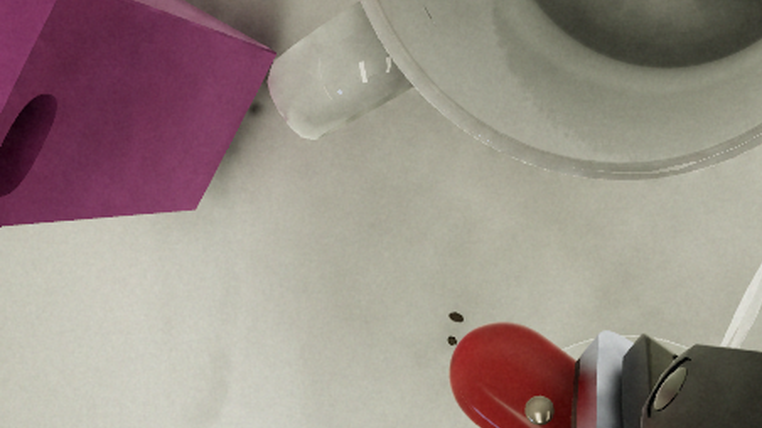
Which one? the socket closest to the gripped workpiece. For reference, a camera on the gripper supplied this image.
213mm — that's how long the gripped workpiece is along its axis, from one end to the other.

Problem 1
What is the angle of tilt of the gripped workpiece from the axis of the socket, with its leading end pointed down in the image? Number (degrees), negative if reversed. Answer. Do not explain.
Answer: -7
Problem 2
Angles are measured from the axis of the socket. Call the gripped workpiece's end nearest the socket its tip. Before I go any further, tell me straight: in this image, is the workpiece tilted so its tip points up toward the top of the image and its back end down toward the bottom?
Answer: Yes
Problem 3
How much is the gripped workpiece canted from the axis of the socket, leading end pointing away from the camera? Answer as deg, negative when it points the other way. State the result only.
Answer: 2
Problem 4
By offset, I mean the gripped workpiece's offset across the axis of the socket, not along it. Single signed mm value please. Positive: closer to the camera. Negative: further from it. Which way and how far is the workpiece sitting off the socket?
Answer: -2.8
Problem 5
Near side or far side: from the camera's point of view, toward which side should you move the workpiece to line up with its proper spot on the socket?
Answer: Near side
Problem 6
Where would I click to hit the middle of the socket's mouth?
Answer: (22, 146)
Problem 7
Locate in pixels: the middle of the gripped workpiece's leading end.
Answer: (458, 342)
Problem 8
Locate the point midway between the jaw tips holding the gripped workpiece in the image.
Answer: (598, 425)
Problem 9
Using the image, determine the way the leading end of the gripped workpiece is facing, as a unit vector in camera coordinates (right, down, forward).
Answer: [-0.81, -0.58, 0.08]
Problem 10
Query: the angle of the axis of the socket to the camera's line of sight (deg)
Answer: 64
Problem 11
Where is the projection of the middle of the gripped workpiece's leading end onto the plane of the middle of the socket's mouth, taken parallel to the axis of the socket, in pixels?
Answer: (53, 113)
